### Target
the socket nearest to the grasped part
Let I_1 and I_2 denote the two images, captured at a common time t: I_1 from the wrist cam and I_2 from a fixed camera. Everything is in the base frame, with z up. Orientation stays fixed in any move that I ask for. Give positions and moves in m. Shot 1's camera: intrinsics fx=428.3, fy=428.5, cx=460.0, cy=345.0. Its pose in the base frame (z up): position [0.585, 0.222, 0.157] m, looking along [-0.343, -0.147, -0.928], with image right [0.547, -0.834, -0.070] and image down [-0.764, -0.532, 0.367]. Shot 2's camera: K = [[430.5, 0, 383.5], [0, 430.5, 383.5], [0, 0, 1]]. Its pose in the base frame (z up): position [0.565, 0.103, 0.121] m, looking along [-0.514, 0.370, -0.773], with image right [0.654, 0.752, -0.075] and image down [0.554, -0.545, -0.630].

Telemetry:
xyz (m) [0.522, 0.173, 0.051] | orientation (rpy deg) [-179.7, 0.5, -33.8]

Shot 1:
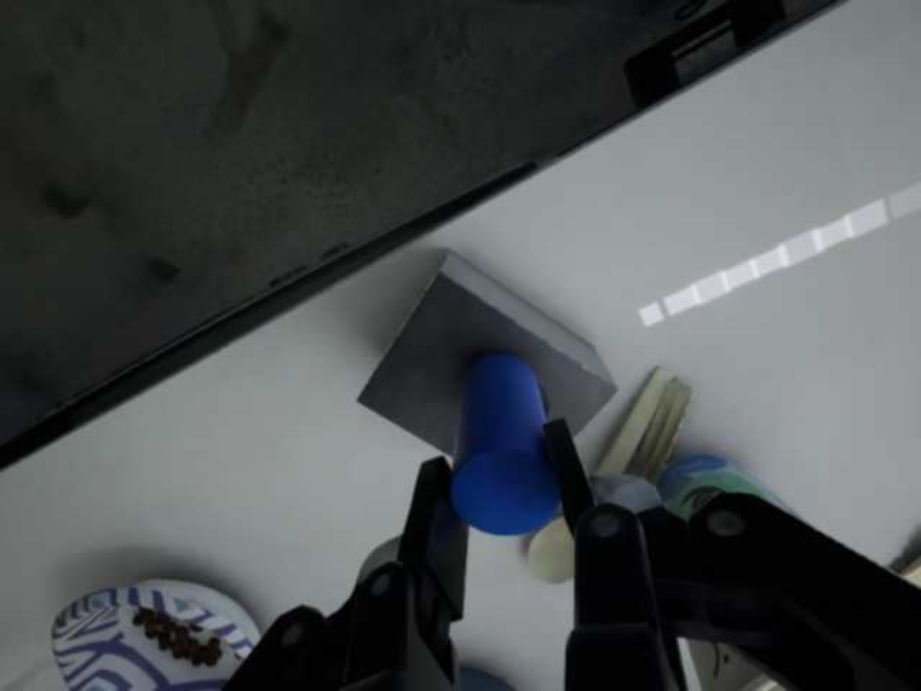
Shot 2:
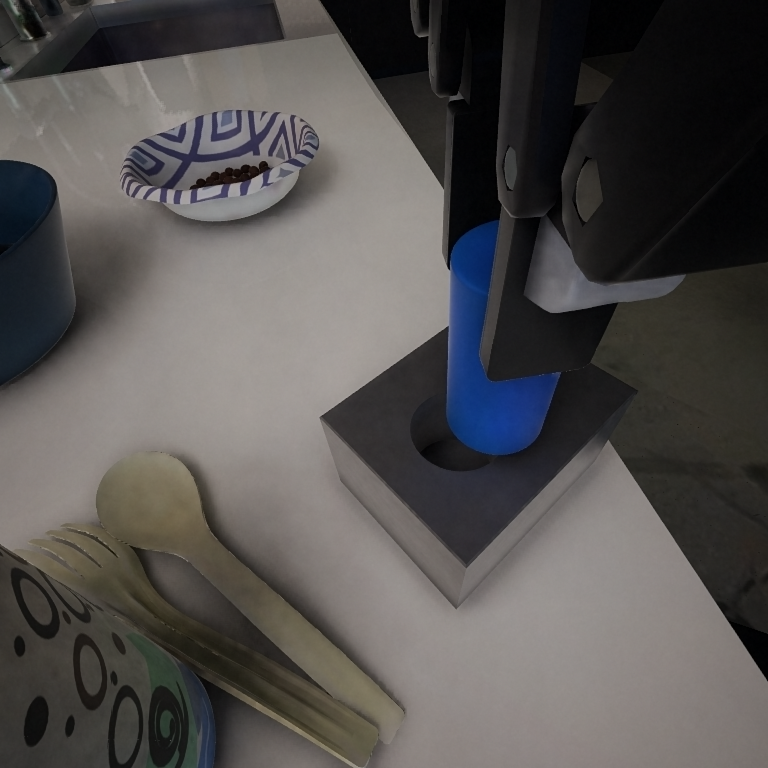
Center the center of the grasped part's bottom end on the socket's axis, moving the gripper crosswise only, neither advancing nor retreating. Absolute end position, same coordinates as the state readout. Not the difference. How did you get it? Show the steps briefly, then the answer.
Now at [0.522, 0.173, 0.051]
Move by [-0.006, -0.010, 0.000]
x: 0.522 - 0.006 = 0.516
y: 0.173 - 0.010 = 0.163
z: 0.051 + 0.000 = 0.051
Answer: [0.516, 0.163, 0.051]
